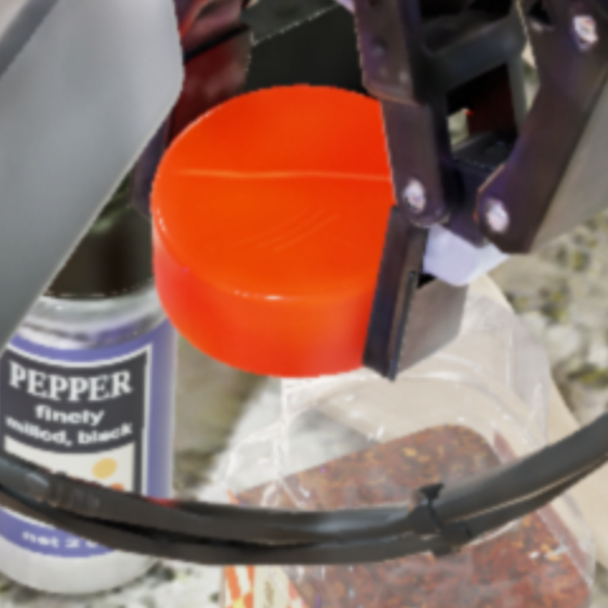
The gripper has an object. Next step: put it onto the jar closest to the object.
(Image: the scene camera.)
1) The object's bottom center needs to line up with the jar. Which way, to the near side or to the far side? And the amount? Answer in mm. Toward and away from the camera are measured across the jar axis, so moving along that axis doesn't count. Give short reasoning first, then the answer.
Bottom at [304, 268], jar at [417, 373]
Gap along the axis ≈ 5.9 mm
Pushed straight on, it lands at [302, 291]
Its miss has a component of 74.0 px to the far side
Scale that way ≈ 3.71 px/mm
Offset = 74.0 / 3.71 = 19.9 mm
=> 19.9 mm to the near side
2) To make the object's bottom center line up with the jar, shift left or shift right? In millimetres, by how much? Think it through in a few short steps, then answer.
Bottom at [304, 268], jar at [417, 373]
Gap along the axis ≈ 5.9 mm
Pushed straight on, it lands at [302, 291]
Its miss has a component of 119.6 px left
Scale that way ≈ 5.35 px/mm
Offset = 119.6 / 5.35 = 22.4 mm
=> 22.4 mm right
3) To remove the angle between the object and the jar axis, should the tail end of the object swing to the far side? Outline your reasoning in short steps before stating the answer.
If it were straight, the object would be seen about 47° from end-on
It's seen about 42° from end-on
Its tail end leans 47 - 42 = 5° to the near side, so its bottom points to the far side
=> yes
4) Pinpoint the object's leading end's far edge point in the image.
[311, 158]
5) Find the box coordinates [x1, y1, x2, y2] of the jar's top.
[283, 280, 551, 468]
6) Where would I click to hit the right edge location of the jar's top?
[553, 382]
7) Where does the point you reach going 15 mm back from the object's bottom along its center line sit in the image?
[301, 215]
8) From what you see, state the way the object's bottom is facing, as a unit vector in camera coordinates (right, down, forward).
[0.00, 0.67, 0.74]
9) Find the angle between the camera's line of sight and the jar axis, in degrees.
46
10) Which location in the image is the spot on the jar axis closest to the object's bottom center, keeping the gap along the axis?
[418, 350]
